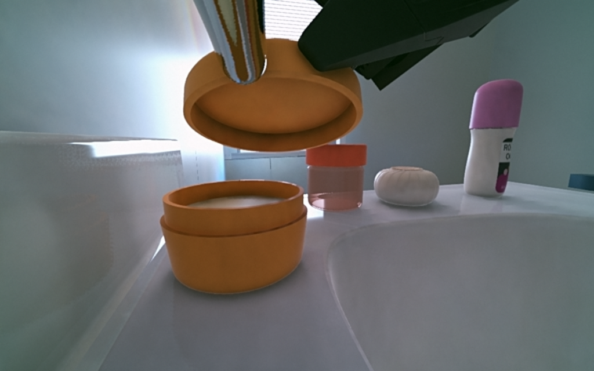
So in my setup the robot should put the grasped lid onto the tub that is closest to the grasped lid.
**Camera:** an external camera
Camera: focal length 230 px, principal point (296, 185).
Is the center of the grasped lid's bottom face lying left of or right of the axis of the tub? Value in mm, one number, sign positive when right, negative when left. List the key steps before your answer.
Bottom at (276, 126), tub at (238, 190)
Gap along the axis ≈ 30.7 mm
Pushed straight on, it lands at (277, 195)
Its miss has a component of 39.2 px right
Scale that way ≈ 2.09 px/mm
Offset = 39.2 / 2.09 = 18.8 mm
=> 18.8
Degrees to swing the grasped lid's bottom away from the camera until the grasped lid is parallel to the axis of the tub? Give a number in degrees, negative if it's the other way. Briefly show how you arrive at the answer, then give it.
If it were straight, the grasped lid would be seen about 93° from end-on
It's seen about 114° from end-on
Its back end leans 114 - 93 = 21° farther from the camera, so its bottom points closer to the camera
=> 21
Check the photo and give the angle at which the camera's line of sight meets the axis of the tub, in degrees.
78
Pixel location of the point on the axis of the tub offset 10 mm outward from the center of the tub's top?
(237, 170)
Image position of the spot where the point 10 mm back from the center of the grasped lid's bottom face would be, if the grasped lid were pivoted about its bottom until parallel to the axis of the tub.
(275, 102)
